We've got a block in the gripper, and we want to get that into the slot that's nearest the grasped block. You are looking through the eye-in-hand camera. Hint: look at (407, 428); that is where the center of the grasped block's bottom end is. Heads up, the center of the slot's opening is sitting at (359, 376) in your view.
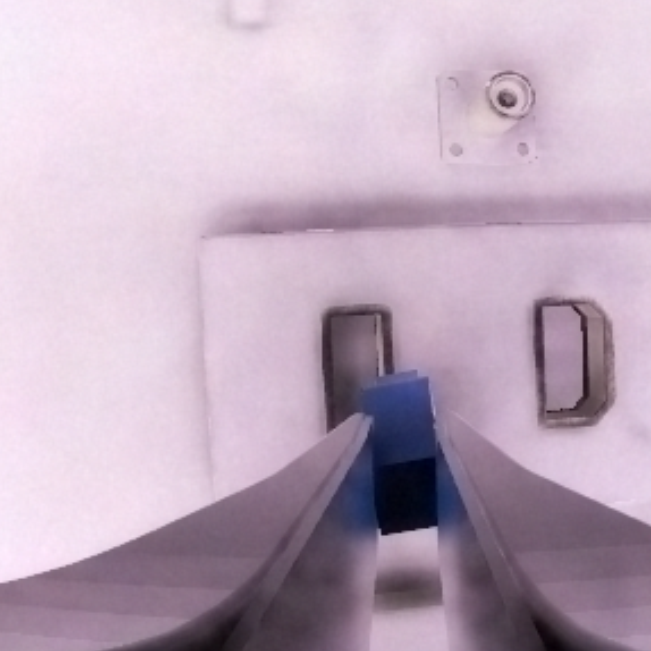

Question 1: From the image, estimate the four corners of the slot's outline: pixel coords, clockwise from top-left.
(329, 316), (381, 313), (388, 436), (336, 439)
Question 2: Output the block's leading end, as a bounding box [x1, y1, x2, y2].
[375, 369, 438, 484]
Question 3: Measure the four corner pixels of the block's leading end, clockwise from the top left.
(375, 376), (417, 369), (438, 477), (398, 484)
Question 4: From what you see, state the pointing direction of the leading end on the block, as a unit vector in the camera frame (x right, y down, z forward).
[0.03, -0.21, 0.98]
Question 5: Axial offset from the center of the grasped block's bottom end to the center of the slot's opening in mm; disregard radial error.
Hard to tell when looking along the axis: roughly 5 to 19 mm. A side view would settle it.
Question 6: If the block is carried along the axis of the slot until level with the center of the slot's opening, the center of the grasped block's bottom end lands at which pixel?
(401, 421)
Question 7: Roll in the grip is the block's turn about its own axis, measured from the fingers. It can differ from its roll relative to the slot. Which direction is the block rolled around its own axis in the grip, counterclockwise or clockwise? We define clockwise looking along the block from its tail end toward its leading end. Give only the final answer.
counterclockwise
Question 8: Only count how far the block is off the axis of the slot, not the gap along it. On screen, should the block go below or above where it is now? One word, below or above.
above
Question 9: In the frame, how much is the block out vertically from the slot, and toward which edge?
7.5 mm, toward the bottom edge
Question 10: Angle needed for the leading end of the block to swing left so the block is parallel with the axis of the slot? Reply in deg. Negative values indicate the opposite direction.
8.1
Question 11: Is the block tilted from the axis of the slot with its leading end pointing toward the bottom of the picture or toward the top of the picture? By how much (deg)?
up, 11.0°
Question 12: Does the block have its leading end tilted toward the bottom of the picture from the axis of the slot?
no
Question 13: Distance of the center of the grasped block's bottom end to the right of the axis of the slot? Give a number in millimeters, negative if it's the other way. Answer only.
6.9
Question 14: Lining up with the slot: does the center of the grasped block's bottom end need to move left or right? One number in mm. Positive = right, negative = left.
-6.9
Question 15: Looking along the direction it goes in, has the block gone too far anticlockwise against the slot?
Yes
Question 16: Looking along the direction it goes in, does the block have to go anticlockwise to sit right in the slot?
No
